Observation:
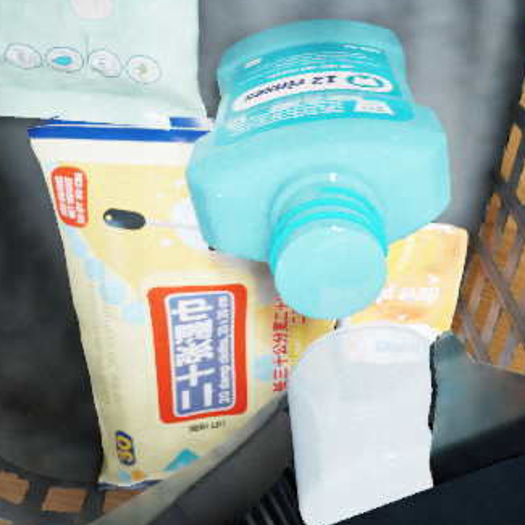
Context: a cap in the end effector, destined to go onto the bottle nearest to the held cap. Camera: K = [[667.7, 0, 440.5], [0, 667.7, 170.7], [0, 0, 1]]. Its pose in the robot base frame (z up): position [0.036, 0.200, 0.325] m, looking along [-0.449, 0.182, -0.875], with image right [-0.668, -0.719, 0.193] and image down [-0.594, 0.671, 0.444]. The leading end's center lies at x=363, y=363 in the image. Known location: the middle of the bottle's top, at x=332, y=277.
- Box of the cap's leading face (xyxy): [296, 320, 427, 402]
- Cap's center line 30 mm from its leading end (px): x=386, y=492
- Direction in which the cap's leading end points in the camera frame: [-0.24, -0.62, 0.75]
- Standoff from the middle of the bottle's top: 14 mm
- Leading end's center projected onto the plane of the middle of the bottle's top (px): x=358, y=325
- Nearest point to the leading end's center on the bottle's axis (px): x=335, y=314
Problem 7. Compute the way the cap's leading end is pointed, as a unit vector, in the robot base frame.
[0.19, -0.11, -0.98]
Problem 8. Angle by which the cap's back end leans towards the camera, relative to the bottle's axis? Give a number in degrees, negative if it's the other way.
-12.5
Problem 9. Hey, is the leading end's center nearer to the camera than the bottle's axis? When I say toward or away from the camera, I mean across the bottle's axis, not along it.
No
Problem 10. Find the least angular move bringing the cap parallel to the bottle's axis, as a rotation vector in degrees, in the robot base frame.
[6, 11, 0]
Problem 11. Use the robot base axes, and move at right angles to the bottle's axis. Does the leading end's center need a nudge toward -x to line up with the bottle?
No
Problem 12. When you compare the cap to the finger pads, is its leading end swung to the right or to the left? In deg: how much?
Left, 0.3°
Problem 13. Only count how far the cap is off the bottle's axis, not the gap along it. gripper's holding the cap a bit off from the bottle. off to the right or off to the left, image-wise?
to the right
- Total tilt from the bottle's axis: 12.7°
